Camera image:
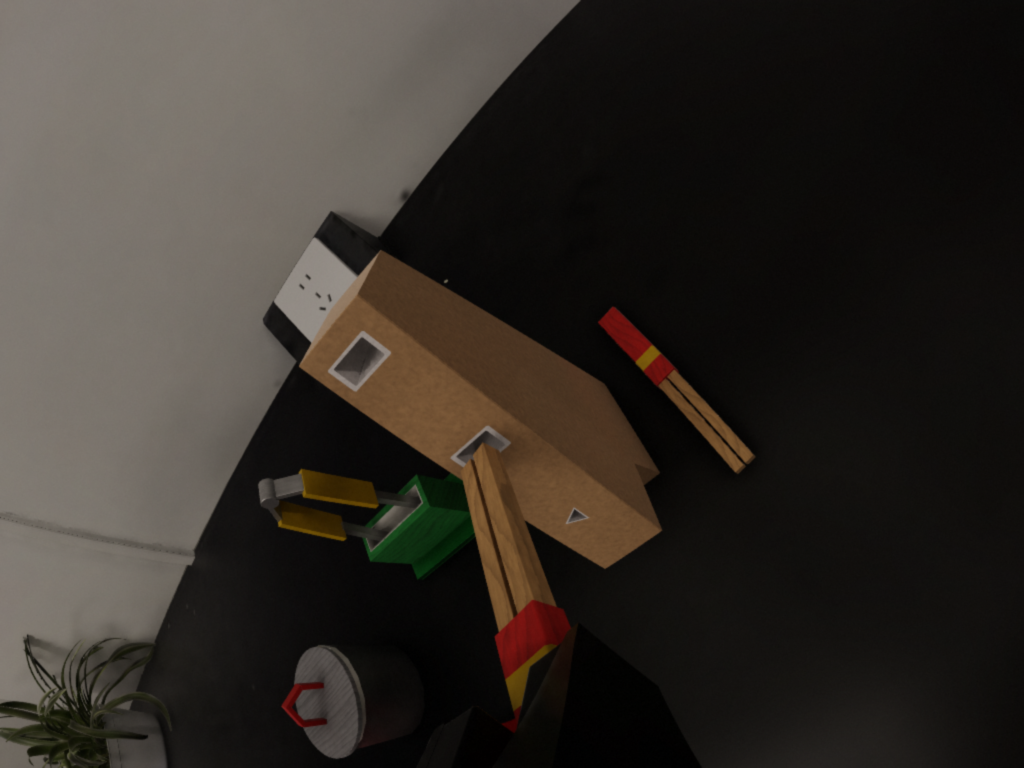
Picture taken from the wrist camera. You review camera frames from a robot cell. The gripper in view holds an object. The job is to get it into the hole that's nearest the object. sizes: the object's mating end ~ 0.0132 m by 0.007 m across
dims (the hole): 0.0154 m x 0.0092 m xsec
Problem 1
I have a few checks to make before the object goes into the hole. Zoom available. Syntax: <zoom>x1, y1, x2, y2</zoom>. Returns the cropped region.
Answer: <zoom>370, 340, 590, 560</zoom>
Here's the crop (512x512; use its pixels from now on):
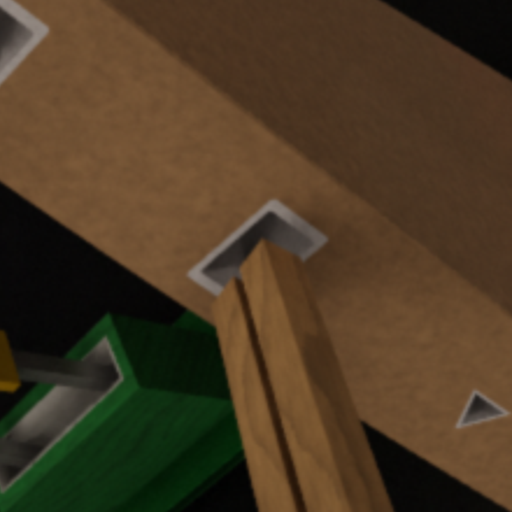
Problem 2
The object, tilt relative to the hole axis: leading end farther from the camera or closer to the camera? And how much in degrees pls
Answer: farther, 7°
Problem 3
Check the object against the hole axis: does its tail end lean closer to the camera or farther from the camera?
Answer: closer
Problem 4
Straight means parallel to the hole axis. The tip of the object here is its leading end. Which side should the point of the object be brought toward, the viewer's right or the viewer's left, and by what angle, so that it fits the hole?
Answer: The viewer's right, 7°
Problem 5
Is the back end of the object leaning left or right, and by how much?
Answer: Right, 7°
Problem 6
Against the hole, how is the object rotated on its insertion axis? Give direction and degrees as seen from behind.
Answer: Anticlockwise 7°
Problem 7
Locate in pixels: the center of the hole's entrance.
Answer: [257, 257]
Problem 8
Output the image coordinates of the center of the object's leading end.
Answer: [255, 281]
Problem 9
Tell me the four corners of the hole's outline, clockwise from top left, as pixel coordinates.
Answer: [199, 271], [270, 209], [315, 242], [244, 302]
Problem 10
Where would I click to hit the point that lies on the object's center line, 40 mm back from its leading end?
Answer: [310, 469]
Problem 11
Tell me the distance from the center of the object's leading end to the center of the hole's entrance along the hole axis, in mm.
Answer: 8.2 mm
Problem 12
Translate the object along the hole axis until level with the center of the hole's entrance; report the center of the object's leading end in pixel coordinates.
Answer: [253, 246]
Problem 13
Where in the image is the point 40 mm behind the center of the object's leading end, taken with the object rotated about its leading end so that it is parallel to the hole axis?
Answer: [269, 500]
